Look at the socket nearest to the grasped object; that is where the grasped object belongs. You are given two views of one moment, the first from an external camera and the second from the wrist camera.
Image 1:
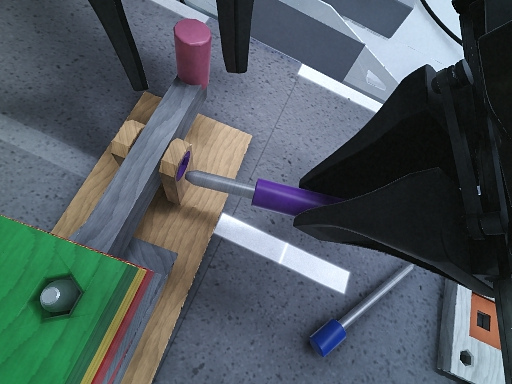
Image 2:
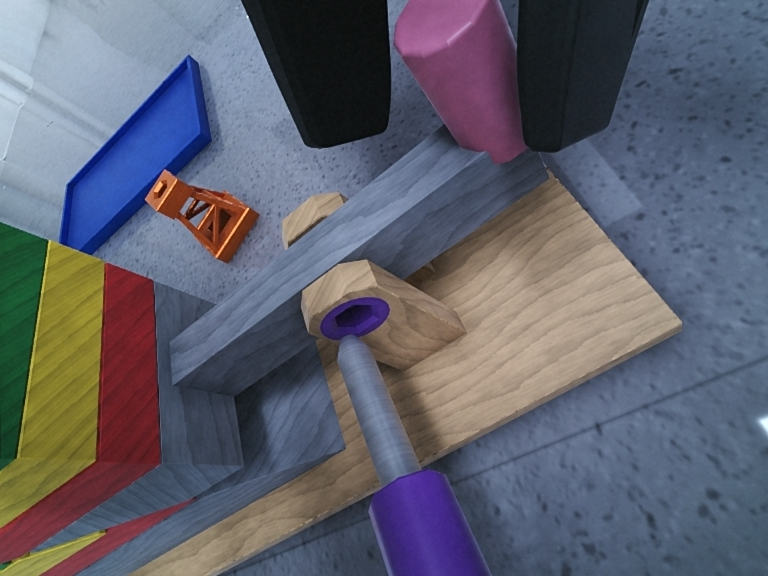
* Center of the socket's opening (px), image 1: (182, 166)
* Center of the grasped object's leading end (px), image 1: (186, 175)
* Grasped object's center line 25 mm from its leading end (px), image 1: (233, 186)
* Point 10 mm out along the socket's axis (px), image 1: (201, 173)
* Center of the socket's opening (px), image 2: (355, 318)
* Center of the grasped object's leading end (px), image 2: (348, 339)
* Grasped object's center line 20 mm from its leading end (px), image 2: (376, 412)
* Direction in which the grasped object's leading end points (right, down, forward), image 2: [-0.34, -0.66, 0.67]
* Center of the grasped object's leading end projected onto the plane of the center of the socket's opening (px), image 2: (344, 327)
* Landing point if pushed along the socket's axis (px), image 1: (179, 172)
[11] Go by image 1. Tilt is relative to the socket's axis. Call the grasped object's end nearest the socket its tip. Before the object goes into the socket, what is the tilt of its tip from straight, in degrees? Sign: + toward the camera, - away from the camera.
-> -4°
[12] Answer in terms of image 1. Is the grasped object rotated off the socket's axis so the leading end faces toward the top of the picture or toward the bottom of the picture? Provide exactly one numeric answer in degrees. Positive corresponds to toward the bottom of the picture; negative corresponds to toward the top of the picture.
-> 8
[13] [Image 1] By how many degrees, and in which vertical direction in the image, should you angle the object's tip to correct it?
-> 8° up
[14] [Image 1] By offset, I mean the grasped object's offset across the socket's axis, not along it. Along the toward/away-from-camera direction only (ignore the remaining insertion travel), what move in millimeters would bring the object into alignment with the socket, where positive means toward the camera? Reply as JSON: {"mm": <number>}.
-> {"mm": -1.0}
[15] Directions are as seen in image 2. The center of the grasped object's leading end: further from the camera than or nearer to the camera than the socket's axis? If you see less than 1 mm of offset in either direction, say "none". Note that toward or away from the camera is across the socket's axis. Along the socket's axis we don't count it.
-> Further
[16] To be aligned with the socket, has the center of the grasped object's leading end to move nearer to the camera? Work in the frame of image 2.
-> Yes
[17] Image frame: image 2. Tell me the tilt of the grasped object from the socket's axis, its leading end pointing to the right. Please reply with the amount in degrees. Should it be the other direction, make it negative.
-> -2
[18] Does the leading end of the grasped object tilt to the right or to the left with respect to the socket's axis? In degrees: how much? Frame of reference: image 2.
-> 2° left
